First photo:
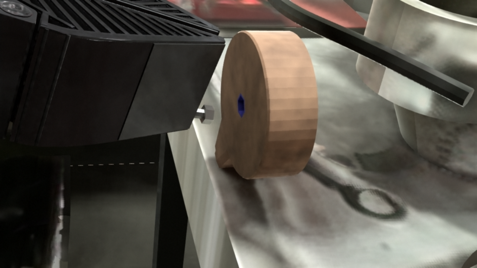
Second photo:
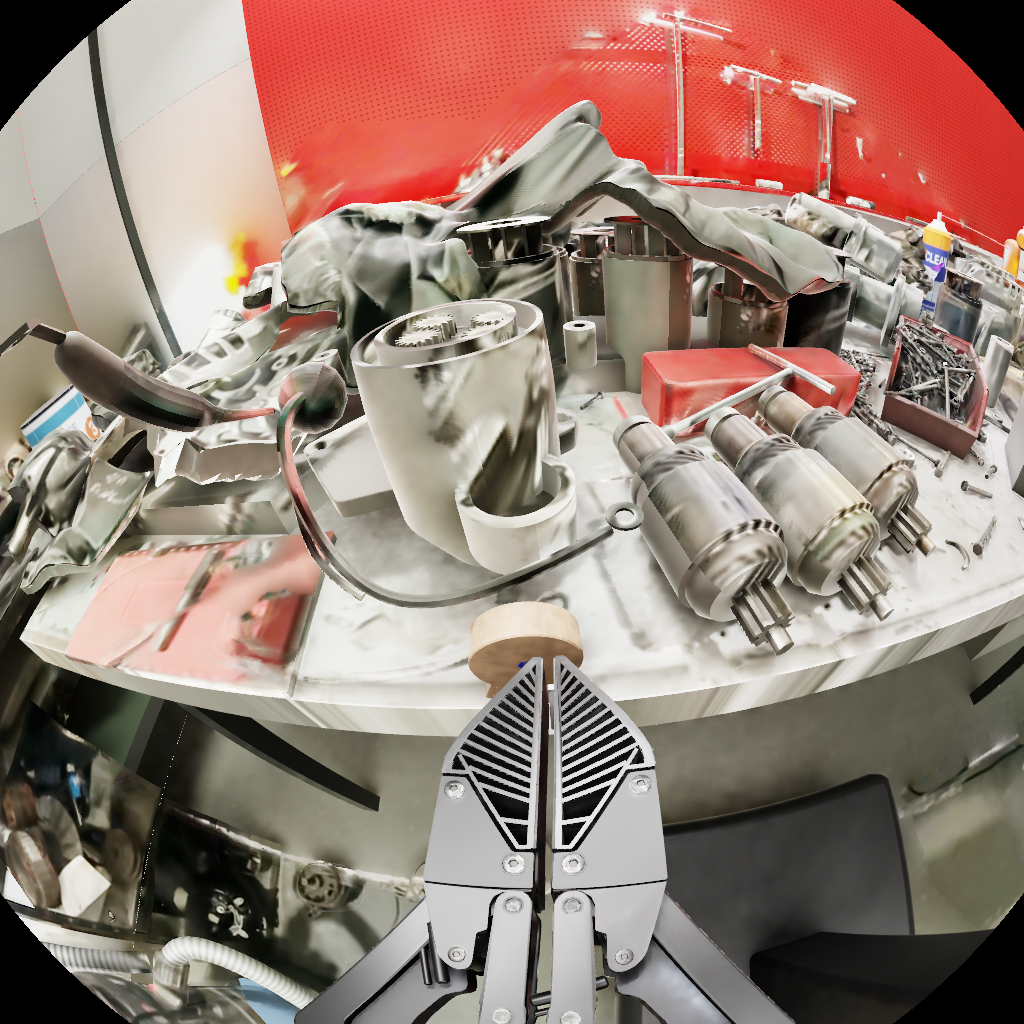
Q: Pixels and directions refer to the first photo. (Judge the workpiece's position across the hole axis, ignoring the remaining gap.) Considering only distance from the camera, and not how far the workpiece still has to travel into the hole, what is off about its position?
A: It is too close to the camera
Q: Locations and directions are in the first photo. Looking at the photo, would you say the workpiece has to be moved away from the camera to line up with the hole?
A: Yes
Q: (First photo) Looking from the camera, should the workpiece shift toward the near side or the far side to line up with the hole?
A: Far side
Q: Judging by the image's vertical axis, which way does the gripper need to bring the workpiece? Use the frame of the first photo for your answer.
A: Up
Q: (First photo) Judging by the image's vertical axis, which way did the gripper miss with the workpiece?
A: Down
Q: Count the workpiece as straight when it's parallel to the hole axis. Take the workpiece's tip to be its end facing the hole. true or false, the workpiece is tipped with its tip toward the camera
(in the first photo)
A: false
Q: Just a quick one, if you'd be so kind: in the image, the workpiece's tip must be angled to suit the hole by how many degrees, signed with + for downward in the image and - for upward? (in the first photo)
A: -9°
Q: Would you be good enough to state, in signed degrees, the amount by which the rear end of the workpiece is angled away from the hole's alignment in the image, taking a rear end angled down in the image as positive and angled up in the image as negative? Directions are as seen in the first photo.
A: -9°
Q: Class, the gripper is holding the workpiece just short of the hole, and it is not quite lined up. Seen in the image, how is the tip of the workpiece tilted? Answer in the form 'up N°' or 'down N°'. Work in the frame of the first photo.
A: down 9°
